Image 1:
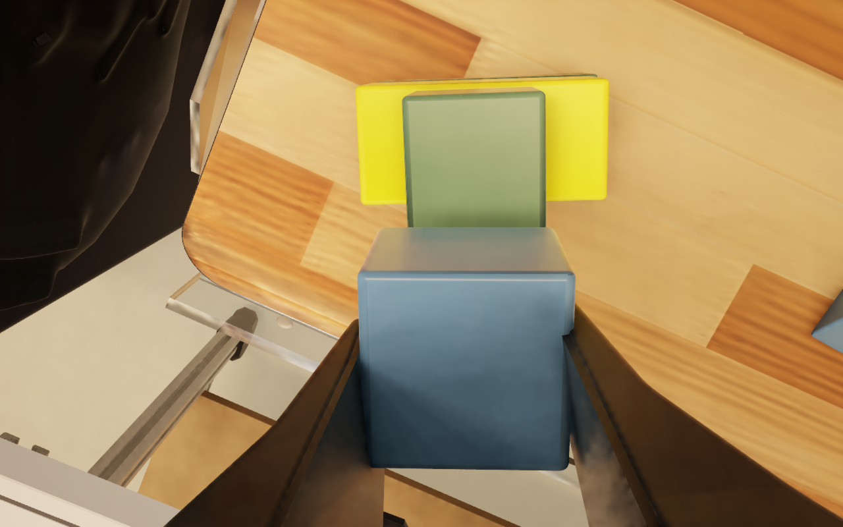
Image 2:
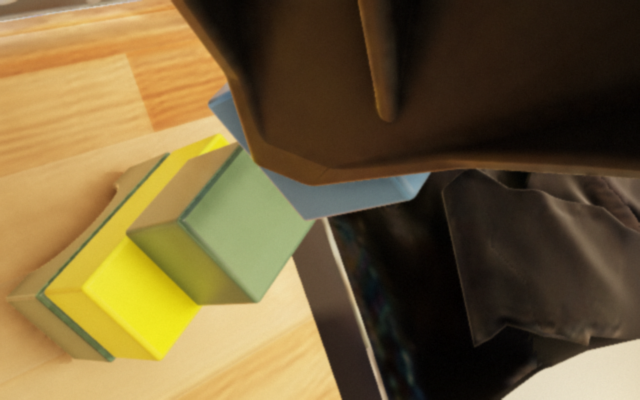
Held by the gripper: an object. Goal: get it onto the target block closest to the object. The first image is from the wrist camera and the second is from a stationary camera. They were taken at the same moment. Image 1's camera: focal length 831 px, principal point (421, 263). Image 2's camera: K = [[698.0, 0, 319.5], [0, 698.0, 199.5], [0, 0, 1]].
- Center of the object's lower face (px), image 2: (297, 118)
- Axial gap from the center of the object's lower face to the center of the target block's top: 35.3 mm

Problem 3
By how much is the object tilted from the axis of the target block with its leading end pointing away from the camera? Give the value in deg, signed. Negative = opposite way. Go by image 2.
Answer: 1.0
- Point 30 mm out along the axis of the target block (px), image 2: (335, 201)
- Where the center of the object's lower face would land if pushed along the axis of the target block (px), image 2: (203, 153)
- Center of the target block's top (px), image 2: (254, 219)

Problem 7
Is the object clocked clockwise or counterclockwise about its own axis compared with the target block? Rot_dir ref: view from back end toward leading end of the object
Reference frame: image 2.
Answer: Clockwise

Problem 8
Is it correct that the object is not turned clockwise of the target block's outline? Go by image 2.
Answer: No
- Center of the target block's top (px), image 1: (474, 165)
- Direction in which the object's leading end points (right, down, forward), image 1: [0.05, -0.26, 0.96]
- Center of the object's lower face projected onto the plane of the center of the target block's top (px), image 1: (467, 260)
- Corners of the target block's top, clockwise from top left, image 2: (248, 135), (319, 218), (260, 305), (176, 220)
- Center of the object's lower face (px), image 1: (465, 309)

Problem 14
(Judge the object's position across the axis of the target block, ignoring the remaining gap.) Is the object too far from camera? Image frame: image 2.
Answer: No
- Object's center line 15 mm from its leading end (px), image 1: (465, 340)

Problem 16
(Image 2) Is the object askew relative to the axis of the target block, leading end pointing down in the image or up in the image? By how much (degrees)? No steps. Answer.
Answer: 0.5° down

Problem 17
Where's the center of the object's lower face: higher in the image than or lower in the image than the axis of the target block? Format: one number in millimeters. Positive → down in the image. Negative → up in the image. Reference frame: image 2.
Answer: -18.3
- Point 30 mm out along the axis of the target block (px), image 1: (474, 188)

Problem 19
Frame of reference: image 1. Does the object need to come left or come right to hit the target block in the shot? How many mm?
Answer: Right, 1.2 mm

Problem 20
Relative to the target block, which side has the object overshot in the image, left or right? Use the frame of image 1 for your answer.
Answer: Left
